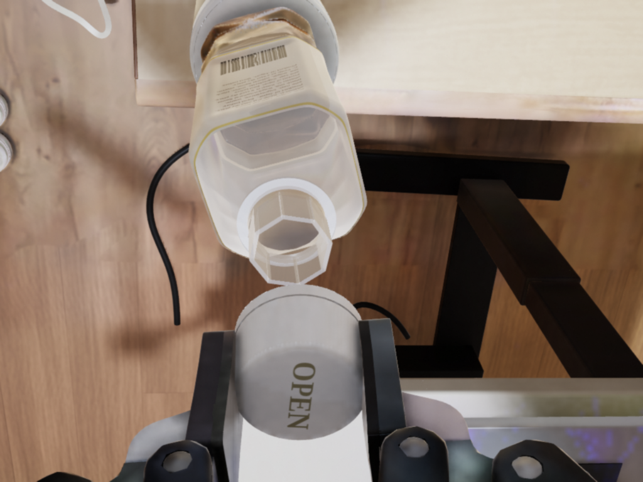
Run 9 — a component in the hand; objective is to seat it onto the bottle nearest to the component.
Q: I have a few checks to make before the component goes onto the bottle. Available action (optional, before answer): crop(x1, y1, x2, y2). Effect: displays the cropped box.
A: crop(120, 110, 480, 470)
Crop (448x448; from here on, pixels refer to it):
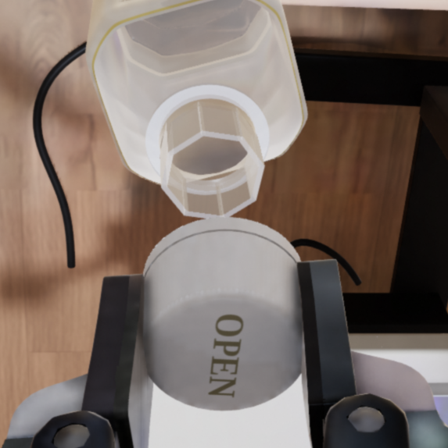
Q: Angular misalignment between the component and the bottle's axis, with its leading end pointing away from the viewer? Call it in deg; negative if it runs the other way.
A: -5
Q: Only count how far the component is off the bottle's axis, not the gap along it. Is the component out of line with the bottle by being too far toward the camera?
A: Yes
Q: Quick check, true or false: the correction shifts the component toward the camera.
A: False
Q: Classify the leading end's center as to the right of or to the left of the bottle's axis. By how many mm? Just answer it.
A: Left, 0.7 mm
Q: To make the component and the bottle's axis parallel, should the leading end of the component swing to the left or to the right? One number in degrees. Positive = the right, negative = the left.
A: -4
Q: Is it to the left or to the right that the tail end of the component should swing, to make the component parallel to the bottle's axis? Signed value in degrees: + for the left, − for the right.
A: -4
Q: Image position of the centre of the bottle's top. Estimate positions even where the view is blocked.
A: (212, 176)
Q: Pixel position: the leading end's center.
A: (223, 280)
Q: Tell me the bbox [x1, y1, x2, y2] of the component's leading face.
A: [143, 215, 303, 338]
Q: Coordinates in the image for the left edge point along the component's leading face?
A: (143, 287)
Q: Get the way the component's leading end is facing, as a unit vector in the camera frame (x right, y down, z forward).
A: [-0.04, -0.55, 0.84]
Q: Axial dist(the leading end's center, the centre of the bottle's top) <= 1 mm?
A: No
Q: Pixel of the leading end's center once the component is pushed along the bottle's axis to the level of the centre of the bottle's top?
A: (206, 153)
